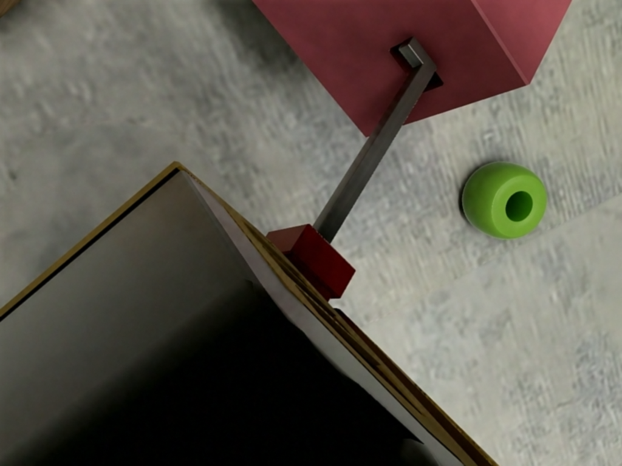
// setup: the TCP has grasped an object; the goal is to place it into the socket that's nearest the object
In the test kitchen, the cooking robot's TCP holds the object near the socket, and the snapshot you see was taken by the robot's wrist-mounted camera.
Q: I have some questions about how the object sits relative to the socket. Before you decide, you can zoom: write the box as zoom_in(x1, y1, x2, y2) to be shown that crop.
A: zoom_in(300, 0, 530, 230)
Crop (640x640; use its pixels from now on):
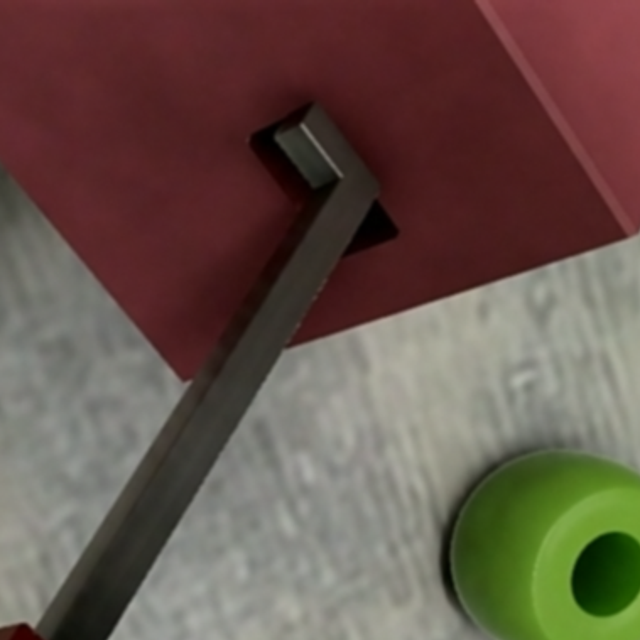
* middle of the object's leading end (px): [336, 149]
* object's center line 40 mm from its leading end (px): [83, 547]
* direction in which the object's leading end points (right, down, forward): [0.48, -0.75, 0.45]
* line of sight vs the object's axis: 44 deg
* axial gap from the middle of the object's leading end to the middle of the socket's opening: 0.4 mm
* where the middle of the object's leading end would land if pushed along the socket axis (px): [338, 146]
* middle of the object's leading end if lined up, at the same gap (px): [320, 190]

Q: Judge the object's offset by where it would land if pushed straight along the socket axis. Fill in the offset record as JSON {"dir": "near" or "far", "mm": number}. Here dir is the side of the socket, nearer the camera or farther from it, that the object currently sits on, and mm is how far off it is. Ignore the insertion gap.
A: {"dir": "near", "mm": 4.2}

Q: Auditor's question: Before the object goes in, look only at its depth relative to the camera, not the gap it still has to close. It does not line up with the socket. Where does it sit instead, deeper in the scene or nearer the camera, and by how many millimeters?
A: Nearer the camera, 4.2 mm

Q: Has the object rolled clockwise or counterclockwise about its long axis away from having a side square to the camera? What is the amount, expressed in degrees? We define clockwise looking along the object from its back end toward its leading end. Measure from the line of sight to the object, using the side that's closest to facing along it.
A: clockwise, 26 deg

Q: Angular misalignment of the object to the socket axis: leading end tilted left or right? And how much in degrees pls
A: left, 1 deg

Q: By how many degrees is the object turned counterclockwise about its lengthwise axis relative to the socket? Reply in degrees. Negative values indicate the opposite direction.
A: +1
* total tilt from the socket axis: 1 deg
